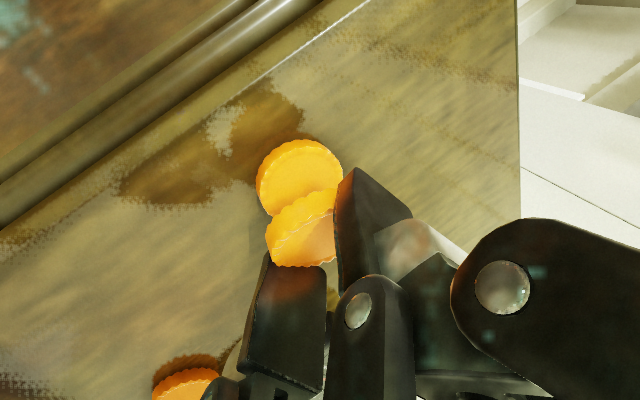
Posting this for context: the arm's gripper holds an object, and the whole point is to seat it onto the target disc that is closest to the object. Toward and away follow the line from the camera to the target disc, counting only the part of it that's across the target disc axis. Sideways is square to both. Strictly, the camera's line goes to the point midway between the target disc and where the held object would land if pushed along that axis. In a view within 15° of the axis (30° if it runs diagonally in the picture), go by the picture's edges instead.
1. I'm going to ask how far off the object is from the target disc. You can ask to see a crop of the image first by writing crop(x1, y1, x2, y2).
crop(190, 120, 390, 320)
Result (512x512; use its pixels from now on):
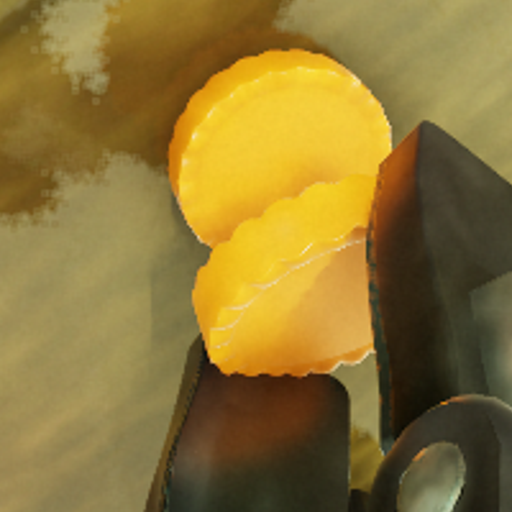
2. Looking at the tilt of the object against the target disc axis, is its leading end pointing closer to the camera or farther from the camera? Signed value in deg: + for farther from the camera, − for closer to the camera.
-18
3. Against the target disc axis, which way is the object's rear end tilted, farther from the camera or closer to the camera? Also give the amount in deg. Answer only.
18° farther
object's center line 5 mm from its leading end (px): (342,296)
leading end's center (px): (327,260)
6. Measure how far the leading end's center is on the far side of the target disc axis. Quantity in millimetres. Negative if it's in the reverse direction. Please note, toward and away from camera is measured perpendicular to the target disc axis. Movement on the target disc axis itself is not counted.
-4.1
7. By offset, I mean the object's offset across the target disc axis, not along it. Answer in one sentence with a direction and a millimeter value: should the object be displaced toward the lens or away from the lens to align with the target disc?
It should be displaced 4.1 mm away from the lens.
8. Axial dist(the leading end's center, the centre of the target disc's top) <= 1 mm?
no
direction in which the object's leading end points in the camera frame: [-0.35, -0.77, 0.53]
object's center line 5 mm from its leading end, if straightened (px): (344,286)
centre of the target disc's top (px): (290,173)
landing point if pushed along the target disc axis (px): (264,161)
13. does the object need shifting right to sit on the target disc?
yes
